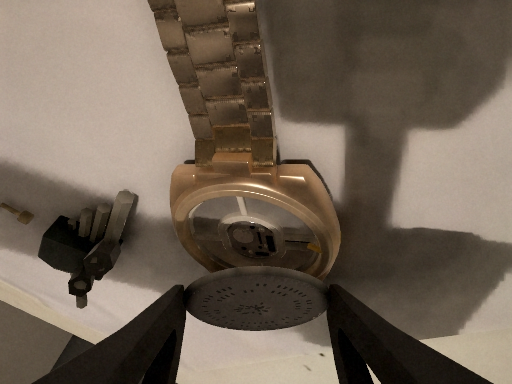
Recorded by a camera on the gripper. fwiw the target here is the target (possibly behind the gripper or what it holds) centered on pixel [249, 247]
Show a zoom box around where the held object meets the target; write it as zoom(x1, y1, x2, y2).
zoom(150, 114, 420, 384)
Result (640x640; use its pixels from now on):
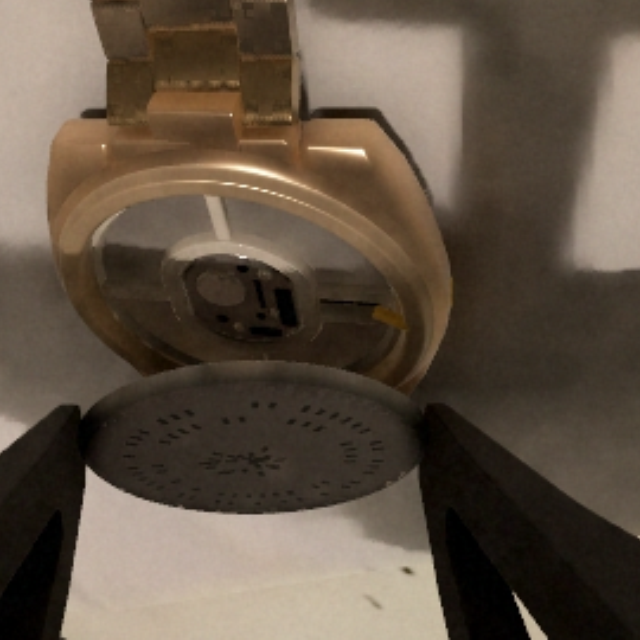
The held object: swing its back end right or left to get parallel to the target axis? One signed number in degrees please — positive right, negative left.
-13.0
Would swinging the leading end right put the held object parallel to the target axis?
Yes
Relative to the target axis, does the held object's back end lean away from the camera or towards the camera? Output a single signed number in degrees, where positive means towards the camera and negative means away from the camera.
-2.0
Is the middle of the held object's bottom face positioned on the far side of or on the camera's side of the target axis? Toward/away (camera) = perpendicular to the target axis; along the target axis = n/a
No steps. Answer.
Far side
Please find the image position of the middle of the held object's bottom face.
[253, 443]
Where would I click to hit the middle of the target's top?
[236, 316]
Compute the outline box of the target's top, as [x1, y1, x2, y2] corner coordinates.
[59, 179, 429, 416]
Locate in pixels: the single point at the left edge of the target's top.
[56, 270]
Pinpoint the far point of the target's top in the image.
[218, 406]
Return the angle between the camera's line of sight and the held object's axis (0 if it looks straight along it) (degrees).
67.4 deg
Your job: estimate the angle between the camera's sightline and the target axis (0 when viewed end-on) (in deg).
55.7 deg
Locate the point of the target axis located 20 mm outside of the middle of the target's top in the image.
[198, 454]
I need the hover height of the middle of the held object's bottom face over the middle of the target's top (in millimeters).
6.3 mm
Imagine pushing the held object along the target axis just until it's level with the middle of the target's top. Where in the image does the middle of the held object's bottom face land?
[261, 406]
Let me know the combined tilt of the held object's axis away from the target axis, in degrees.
13.1 deg
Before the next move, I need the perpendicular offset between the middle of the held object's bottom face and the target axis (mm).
23.2 mm
